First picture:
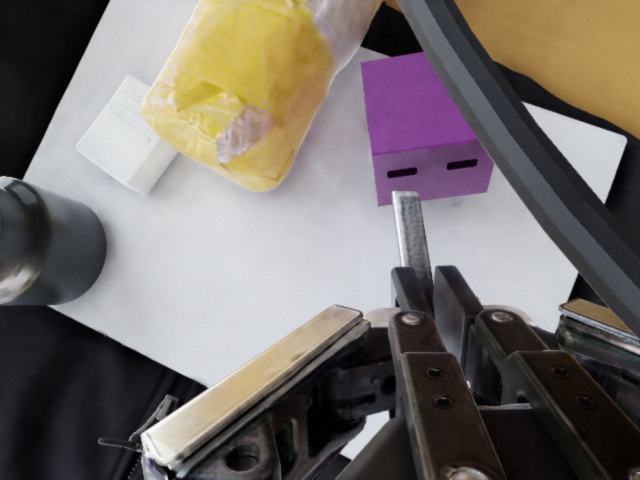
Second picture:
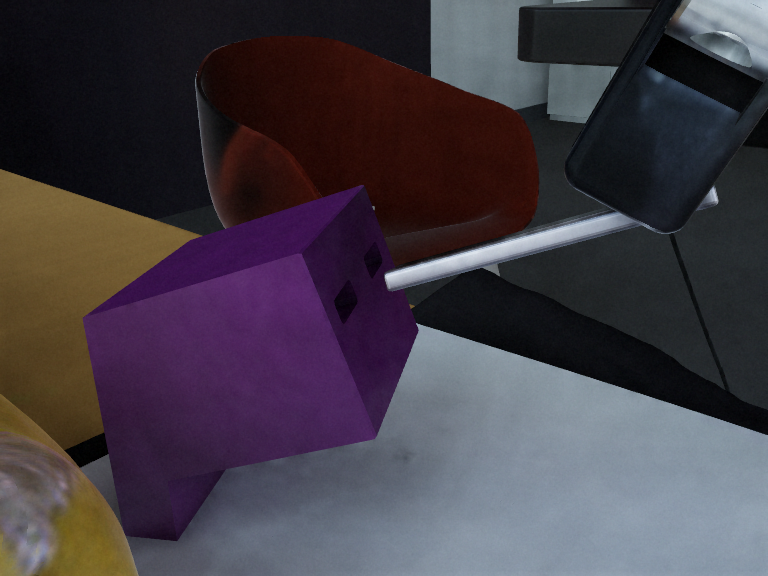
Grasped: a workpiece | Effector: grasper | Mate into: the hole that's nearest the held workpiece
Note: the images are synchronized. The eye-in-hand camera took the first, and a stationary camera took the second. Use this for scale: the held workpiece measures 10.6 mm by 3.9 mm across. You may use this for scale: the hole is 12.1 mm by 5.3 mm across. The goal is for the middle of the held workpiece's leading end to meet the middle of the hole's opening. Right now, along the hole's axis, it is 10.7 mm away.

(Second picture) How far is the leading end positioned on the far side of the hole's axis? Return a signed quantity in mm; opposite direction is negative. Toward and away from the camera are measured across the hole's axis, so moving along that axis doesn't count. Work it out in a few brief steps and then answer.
The second picture: leading end at [392, 278], hole at [346, 301]
The first picture: leading end at [404, 192], hole at [402, 172]
Let g be the gap along the axis, d the offset away from the second picture's camera, and s the offset downward in the second picture
s ≈ -1.9 mm
In the second picture it looks 9.6 mm out along the axis: 0.93 g + 0.37 d = 9.6
In the first picture it looks -0.2 mm across the axis (right is positive): 0.93 d - 0.37 s = -0.2
Solving: g = 10.7 mm, d = -1.0 mm
So: -1.0
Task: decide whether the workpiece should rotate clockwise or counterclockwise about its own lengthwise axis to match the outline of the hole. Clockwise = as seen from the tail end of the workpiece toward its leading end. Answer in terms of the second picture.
Counterclockwise
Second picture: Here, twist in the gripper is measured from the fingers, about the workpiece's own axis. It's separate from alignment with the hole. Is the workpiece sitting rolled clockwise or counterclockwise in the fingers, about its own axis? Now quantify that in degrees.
Clockwise, 5°
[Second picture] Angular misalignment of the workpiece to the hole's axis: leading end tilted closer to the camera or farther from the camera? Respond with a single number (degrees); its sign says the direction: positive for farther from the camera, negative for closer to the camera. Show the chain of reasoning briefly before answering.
If it were straight, the workpiece would be seen about 72° from end-on
It's seen about 72° from end-on
Its tail end leans 72 - 72 = 0°
So: 0
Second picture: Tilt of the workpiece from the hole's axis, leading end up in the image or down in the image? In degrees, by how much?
0°
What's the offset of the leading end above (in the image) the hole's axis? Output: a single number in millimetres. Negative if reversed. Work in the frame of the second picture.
+1.9
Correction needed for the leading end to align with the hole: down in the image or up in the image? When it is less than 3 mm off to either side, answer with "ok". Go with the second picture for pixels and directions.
ok
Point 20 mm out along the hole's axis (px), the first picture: [408, 215]
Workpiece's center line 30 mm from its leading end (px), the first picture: [414, 261]
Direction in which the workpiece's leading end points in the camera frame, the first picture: [-0.04, -0.89, 0.45]
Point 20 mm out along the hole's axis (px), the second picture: [441, 275]
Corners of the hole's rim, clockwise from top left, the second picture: [349, 278], [358, 301], [343, 326], [333, 301]
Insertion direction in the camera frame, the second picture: [-0.92, 0.25, 0.32]
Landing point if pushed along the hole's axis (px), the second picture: [342, 292]
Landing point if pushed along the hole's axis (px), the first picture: [401, 170]
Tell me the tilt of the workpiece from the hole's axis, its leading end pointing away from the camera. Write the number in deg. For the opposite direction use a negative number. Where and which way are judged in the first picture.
0
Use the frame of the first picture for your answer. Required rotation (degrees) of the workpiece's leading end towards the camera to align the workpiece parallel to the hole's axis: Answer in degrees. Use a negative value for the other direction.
0
